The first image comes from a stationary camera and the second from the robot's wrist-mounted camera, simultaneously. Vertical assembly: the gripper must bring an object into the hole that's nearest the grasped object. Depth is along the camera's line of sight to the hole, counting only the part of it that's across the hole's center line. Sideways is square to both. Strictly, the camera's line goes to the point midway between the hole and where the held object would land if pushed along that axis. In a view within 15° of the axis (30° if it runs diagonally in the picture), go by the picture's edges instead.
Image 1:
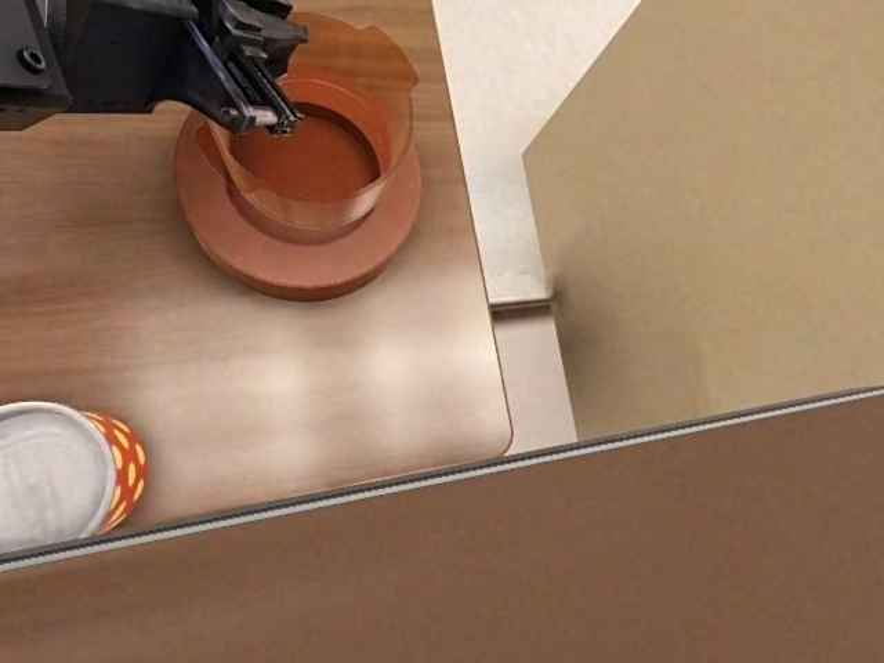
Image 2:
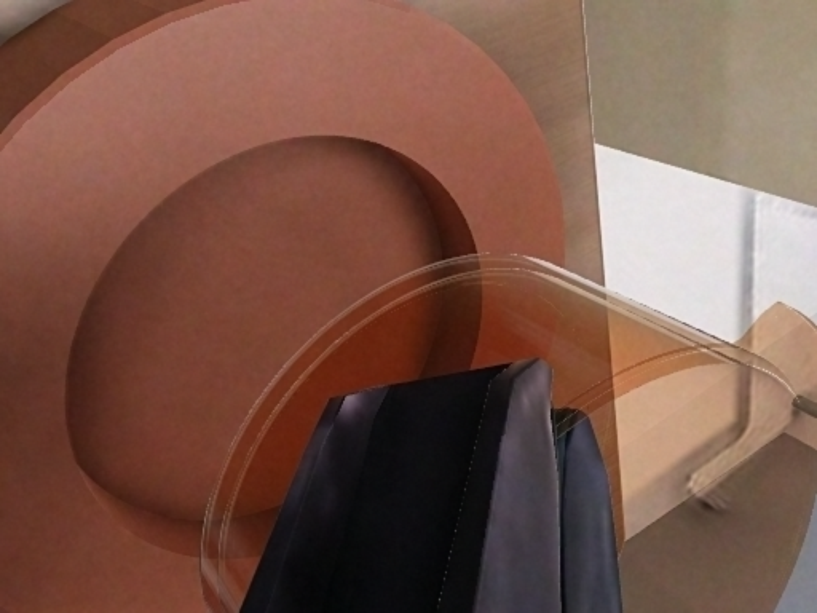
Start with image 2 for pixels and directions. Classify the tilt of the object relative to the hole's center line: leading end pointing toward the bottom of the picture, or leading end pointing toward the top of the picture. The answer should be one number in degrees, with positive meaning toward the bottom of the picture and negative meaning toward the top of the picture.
-1

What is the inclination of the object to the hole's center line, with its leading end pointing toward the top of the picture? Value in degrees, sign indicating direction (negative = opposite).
1

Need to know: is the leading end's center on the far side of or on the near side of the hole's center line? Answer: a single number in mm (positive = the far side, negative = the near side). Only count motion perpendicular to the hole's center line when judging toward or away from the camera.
8

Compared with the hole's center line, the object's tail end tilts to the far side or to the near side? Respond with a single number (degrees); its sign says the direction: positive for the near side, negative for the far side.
-1

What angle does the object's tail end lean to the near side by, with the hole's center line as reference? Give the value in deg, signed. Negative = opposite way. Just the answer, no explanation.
-1

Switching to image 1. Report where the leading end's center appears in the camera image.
(312, 151)

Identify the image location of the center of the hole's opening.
(304, 171)

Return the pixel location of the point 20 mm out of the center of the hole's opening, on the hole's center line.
(304, 153)

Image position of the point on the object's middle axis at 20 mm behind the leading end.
(312, 129)

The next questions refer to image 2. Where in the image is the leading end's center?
(429, 480)

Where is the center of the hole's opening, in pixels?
(301, 362)

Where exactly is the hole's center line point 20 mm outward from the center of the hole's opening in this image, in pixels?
(358, 412)

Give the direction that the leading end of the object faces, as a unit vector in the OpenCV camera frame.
[-0.56, -0.39, 0.73]

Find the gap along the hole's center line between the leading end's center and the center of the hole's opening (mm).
35 mm

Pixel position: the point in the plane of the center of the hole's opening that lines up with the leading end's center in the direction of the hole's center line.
(323, 385)

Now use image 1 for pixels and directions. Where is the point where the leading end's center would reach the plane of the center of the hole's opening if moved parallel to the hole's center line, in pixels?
(311, 183)

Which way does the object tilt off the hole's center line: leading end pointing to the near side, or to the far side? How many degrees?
far side, 1 degree

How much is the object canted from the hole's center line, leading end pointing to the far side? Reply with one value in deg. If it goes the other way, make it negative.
1
